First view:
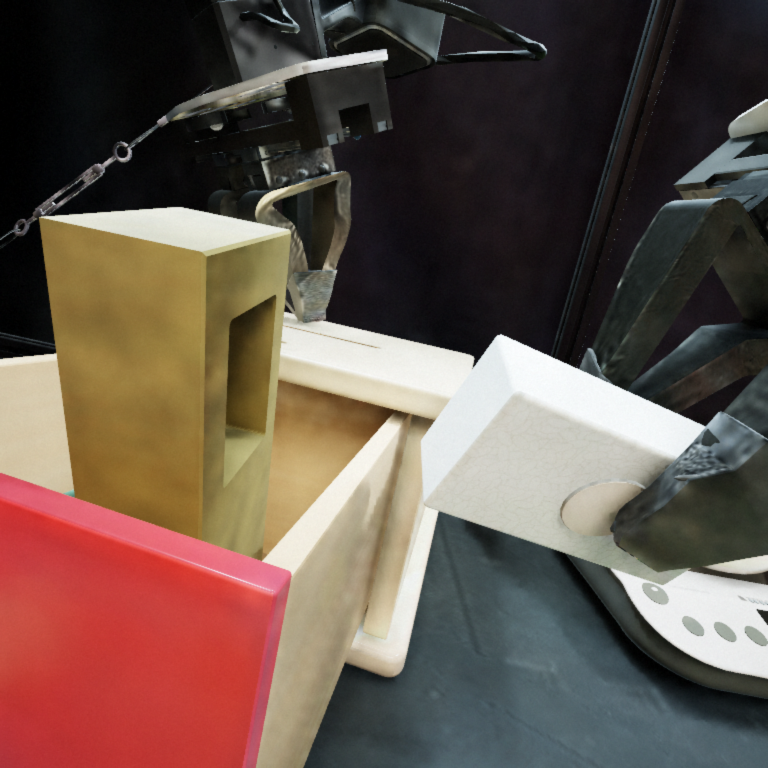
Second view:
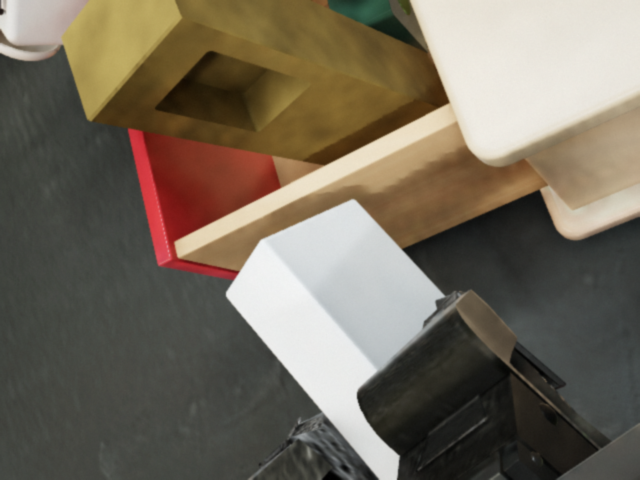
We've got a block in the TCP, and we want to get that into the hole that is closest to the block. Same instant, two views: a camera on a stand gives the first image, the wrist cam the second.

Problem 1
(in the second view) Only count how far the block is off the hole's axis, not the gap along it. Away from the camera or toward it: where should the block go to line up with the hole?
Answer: Away from it
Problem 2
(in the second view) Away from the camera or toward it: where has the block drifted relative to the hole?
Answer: Toward it
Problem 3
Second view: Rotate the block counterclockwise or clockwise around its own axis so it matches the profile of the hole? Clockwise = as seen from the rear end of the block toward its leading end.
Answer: Clockwise
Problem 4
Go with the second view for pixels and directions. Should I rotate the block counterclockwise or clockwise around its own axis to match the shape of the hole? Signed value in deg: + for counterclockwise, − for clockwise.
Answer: -11.2
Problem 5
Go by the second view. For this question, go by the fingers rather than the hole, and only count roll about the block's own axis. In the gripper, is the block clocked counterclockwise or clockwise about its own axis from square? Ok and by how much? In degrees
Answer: Counterclockwise, 17.8 degrees
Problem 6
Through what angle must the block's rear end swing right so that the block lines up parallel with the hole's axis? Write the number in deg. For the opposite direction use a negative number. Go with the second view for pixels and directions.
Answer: -18.6
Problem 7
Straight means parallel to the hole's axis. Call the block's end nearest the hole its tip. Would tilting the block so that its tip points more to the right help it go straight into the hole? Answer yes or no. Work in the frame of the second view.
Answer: yes
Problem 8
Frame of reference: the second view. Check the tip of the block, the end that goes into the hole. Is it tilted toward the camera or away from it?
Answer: Toward the camera
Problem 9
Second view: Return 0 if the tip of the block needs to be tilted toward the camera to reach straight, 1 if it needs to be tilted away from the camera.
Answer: 1
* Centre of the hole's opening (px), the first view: (250, 389)
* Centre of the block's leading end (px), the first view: (459, 420)
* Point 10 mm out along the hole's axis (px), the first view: (292, 398)
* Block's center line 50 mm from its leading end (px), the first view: (636, 489)
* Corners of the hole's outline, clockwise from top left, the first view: (229, 320), (276, 293), (265, 436), (223, 490)
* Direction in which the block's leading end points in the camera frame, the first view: [-0.91, -0.36, -0.23]
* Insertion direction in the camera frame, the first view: [-0.97, -0.22, 0.07]
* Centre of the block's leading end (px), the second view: (291, 244)
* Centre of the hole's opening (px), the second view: (236, 95)
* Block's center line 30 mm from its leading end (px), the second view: (372, 335)
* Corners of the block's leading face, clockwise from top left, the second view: (259, 238), (354, 196), (316, 248), (222, 295)
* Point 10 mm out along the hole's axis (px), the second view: (248, 125)
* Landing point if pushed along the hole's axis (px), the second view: (228, 91)
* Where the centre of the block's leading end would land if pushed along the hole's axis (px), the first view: (253, 373)
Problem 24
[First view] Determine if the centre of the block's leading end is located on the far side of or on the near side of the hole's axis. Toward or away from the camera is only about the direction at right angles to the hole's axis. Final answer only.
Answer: Near side
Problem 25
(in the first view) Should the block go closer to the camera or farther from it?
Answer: Farther
